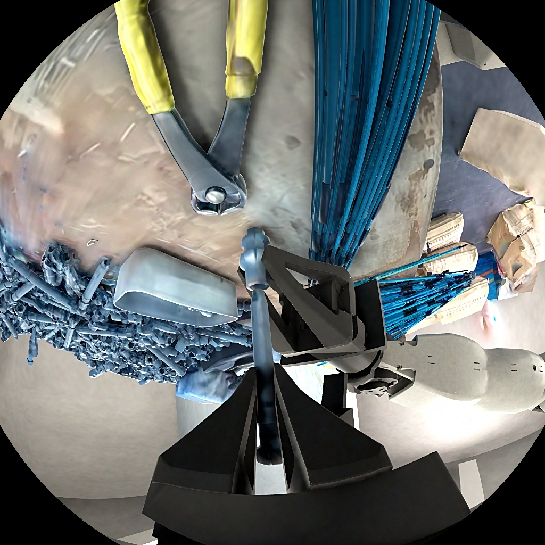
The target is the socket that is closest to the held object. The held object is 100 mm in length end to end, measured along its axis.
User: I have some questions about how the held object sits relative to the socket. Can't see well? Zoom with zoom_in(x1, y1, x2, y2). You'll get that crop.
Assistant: zoom_in(200, 250, 310, 360)
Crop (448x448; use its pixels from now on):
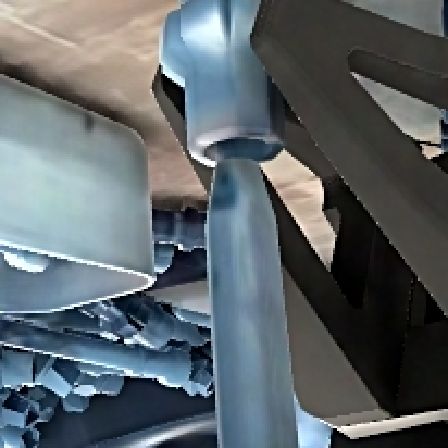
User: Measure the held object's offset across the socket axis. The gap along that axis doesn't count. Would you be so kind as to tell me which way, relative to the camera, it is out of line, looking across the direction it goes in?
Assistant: Toward the camera
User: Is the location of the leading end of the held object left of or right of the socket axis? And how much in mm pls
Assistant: left, 0.4 mm
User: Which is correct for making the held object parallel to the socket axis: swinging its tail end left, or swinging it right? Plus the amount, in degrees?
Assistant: right, 0.1 deg
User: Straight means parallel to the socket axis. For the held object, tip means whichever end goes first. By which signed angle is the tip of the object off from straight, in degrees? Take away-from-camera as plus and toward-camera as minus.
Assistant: +4.0°
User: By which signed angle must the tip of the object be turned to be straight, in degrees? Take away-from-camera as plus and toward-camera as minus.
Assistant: -4.0°
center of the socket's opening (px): (237, 150)
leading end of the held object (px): (236, 167)
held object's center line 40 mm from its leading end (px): (258, 434)
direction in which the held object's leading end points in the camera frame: [-0.10, -0.86, 0.50]
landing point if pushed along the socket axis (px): (234, 145)
